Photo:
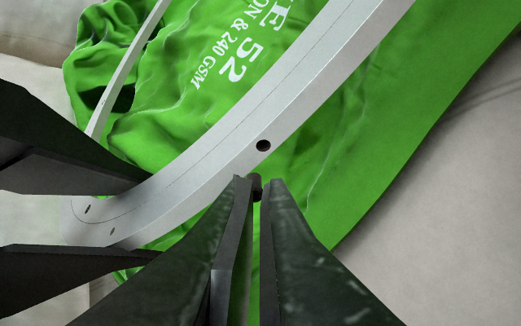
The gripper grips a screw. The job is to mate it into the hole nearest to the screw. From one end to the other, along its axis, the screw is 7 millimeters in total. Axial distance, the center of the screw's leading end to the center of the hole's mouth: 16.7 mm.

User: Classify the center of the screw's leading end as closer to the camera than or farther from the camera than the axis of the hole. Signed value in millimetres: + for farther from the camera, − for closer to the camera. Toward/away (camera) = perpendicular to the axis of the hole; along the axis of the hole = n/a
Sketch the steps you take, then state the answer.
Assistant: Leading end at [253, 178], hole at [263, 145]
Gap along the axis ≈ 16.7 mm
Pushed straight in, it lands at [249, 141]
Its miss has a component of 6.1 px closer to the camera
Scale that way ≈ 2.74 px/mm
Offset = 6.1 / 2.74 = 2.2 mm
Answer: -2.2
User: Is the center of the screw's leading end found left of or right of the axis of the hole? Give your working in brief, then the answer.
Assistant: Leading end at [253, 178], hole at [263, 145]
Gap along the axis ≈ 16.7 mm
Pushed straight in, it lands at [249, 141]
Its miss has a component of 13.2 px left
Scale that way ≈ 3.39 px/mm
Offset = 13.2 / 3.39 = 3.9 mm
Answer: Left
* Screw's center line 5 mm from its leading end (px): [254, 191]
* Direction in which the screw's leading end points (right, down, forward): [-0.03, -0.62, 0.78]
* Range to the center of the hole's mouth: 13.0 cm
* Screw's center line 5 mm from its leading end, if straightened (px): [255, 191]
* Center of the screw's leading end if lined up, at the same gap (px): [269, 182]
